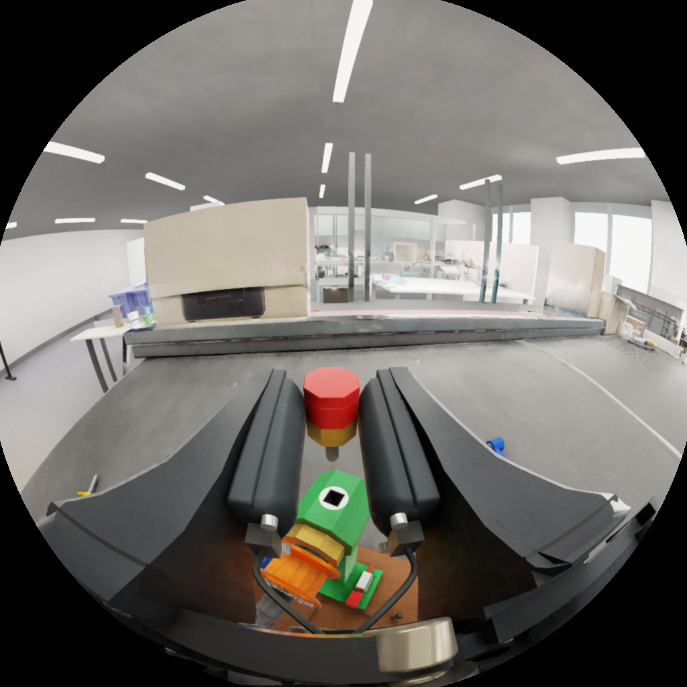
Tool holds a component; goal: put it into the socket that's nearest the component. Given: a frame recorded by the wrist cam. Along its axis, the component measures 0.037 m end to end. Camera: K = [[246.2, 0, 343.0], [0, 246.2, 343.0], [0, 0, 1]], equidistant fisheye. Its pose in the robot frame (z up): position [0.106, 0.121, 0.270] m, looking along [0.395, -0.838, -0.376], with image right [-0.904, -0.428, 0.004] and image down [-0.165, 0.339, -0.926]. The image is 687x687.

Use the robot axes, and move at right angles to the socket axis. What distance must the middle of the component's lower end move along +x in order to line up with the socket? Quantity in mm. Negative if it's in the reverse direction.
-1.4
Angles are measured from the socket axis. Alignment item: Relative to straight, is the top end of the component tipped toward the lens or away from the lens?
The top end is tipped 4° toward the lens.
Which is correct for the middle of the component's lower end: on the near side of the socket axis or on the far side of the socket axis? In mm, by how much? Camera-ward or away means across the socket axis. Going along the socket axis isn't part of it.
far side, 2.9 mm
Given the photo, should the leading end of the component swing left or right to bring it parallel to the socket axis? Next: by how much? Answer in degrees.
right, 1 degree
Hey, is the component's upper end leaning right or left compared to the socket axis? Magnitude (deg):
right, 1 degree
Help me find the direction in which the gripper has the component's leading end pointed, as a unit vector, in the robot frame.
[0.04, -0.05, -1.00]
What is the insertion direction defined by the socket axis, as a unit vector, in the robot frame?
[0.00, 0.00, -1.00]
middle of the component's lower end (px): (332, 458)
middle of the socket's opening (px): (333, 497)
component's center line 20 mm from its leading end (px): (331, 422)
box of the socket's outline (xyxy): [323, 489, 343, 506]
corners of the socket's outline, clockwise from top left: (330, 489), (343, 495), (337, 506), (323, 500)
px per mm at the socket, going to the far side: 1.8
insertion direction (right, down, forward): [0.00, 0.93, 0.38]
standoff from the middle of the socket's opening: 24.6 mm
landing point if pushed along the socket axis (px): (333, 492)
